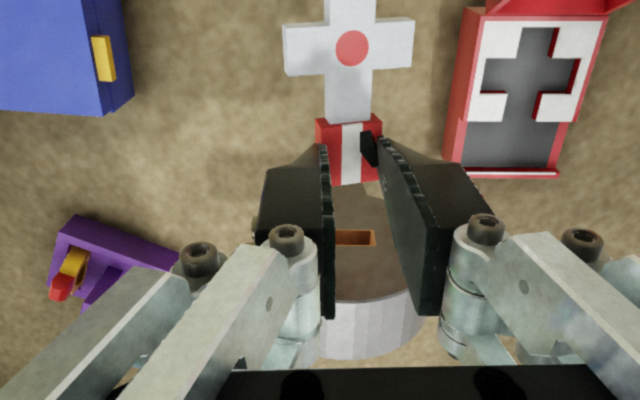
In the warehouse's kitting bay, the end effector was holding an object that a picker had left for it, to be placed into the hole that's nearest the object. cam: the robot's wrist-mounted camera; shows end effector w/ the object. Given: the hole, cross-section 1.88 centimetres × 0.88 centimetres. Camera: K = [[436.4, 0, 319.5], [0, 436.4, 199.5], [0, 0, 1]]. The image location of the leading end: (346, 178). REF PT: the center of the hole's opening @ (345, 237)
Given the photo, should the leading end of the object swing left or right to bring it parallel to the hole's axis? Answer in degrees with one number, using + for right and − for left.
-0.6

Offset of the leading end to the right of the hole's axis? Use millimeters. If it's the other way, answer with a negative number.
0.0

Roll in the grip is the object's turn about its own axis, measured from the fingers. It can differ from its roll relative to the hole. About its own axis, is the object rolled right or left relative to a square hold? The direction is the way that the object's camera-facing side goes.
right

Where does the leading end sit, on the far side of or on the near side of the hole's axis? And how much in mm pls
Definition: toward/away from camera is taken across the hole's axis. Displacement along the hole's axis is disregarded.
near side, 7.5 mm

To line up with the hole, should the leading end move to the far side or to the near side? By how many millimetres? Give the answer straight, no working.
far side, 7.5 mm

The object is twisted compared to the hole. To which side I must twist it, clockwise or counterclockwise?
Clockwise

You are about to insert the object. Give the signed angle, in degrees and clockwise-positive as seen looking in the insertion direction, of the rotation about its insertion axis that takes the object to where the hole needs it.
+15.0°

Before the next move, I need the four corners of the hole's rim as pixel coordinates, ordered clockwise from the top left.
(318, 230), (370, 230), (372, 245), (318, 244)

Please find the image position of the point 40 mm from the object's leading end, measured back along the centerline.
(350, 42)

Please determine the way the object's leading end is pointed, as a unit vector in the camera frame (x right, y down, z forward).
[0.01, 0.85, 0.52]

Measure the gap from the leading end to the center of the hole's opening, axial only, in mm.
27.6 mm

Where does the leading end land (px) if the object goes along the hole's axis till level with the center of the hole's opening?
(344, 250)

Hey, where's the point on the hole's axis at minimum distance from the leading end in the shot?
(347, 167)
